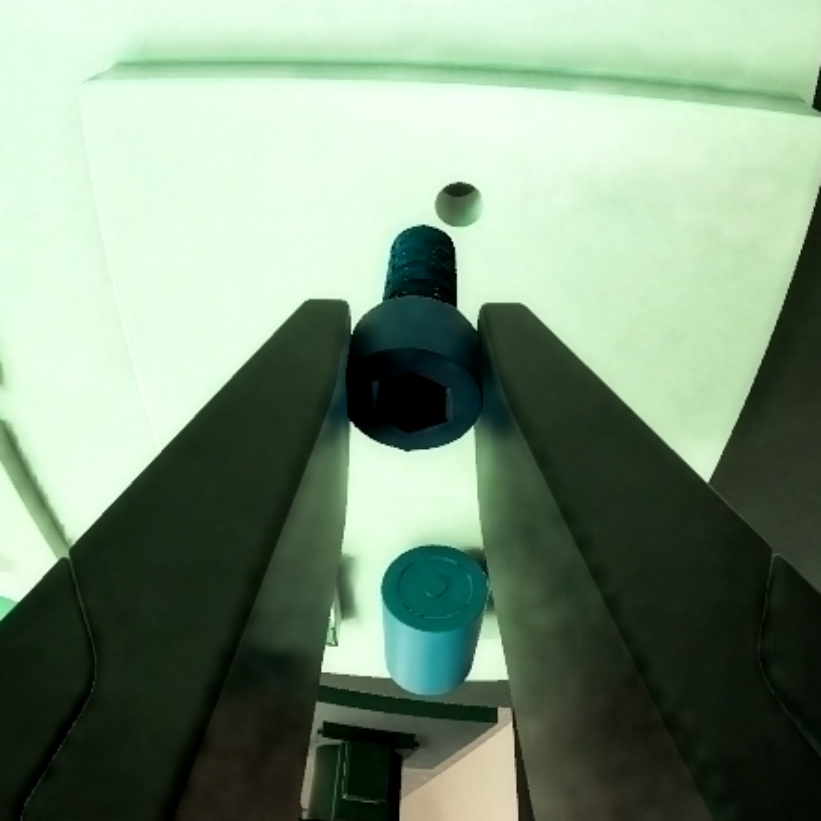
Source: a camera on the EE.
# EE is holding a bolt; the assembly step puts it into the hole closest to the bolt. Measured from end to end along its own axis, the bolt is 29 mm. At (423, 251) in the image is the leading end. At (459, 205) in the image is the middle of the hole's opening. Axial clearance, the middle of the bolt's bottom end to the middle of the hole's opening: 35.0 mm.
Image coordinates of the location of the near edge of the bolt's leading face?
(422, 222)

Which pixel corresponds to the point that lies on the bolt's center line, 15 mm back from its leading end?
(416, 320)

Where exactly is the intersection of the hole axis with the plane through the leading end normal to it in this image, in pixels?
(465, 313)

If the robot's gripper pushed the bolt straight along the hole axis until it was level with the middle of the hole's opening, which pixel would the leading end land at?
(429, 156)

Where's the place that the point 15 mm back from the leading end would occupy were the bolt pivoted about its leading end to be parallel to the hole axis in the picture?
(418, 319)

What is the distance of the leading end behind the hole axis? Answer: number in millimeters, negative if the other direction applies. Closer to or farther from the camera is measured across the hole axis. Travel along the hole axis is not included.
-9.6

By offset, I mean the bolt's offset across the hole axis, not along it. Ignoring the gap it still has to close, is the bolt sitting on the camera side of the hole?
Yes

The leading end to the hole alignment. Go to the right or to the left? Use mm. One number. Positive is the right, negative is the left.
5.5

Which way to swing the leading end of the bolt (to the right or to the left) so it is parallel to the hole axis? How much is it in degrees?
1° left
